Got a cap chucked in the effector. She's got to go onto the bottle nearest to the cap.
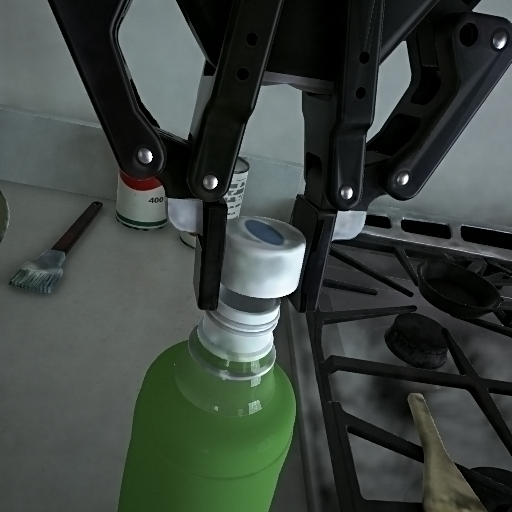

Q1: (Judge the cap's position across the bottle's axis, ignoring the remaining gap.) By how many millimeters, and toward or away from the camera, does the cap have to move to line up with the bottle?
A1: 2.2 mm toward the camera.
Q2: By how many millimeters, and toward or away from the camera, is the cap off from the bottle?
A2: 2.2 mm away from the camera.
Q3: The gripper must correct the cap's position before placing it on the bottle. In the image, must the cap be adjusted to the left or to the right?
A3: To the left
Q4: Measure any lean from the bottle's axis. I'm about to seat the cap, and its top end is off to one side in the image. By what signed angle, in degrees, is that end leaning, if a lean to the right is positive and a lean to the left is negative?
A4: -4°
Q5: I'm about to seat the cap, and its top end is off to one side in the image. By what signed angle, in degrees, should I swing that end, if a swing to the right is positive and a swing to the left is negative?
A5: 4°
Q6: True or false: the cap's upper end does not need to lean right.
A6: false
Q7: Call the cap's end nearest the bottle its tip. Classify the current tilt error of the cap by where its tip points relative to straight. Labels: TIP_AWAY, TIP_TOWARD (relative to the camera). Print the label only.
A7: TIP_TOWARD
